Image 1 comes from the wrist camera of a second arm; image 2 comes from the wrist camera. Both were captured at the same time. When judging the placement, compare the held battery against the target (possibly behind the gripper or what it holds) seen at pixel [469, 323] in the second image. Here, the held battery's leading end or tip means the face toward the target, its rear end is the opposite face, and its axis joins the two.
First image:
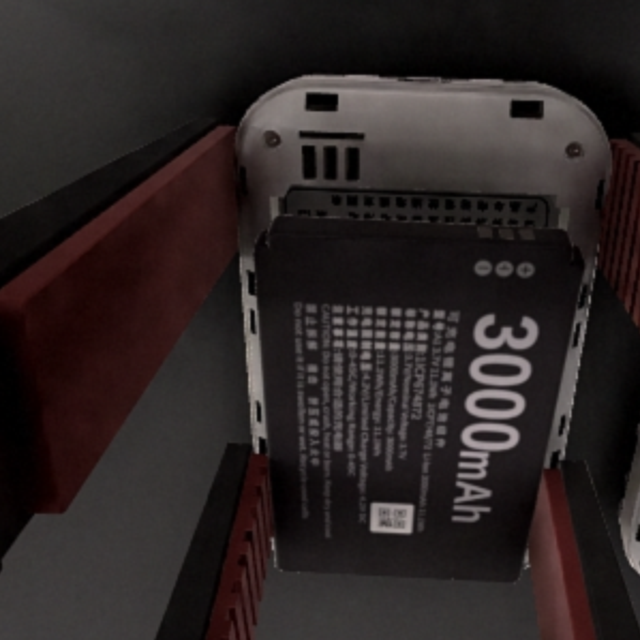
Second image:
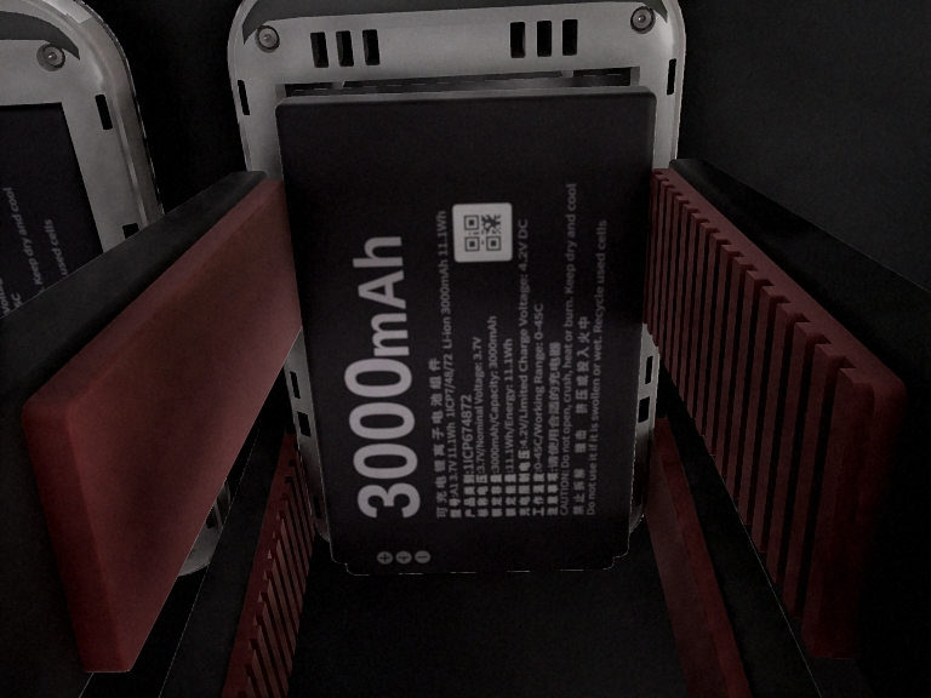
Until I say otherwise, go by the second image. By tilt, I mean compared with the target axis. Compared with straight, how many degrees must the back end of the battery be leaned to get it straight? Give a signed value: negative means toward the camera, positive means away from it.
+5.2°
